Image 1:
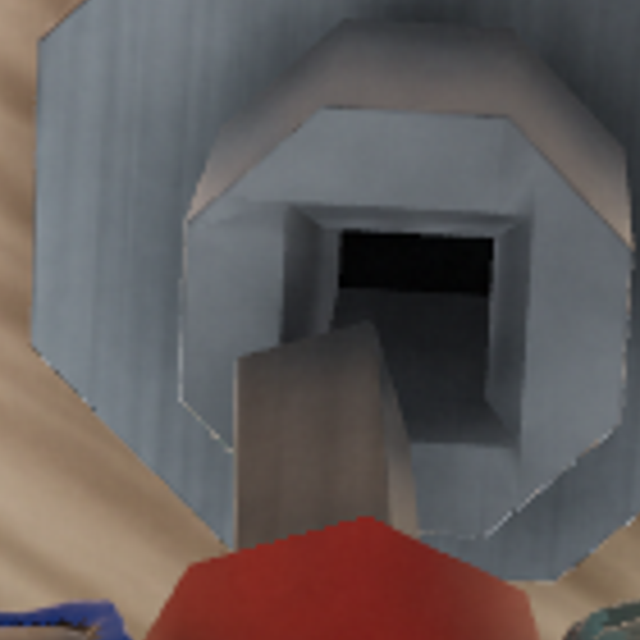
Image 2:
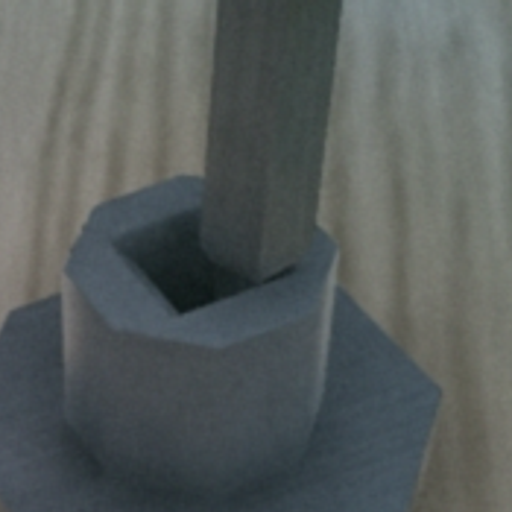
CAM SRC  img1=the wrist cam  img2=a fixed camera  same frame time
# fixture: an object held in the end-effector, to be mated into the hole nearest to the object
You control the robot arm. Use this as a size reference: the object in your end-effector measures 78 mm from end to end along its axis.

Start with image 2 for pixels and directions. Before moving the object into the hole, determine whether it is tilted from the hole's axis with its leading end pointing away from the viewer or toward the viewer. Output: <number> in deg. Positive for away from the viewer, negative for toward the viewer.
-7
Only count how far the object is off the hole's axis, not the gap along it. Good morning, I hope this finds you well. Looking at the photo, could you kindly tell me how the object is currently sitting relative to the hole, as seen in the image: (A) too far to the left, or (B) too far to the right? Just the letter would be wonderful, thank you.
B
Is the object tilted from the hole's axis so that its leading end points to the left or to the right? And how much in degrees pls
1 deg left
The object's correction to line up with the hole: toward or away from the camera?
Away
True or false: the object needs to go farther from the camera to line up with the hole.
True
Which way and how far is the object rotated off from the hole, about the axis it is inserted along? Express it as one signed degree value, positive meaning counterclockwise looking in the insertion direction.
+18°
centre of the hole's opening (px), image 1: [404, 325]
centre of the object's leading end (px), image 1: [321, 385]
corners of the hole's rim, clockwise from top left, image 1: [296, 211], [522, 224], [509, 437], [287, 425]
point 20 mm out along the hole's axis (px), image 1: [386, 460]
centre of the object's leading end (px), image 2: [254, 260]
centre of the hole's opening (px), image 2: [199, 255]
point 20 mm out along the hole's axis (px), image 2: [207, 77]
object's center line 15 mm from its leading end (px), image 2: [268, 116]
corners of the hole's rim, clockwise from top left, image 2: [112, 241], [222, 201], [289, 270], [175, 313]
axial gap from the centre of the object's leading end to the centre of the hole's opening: 1 mm
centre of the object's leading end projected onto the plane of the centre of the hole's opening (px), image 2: [253, 269]
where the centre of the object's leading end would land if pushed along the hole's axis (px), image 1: [323, 379]
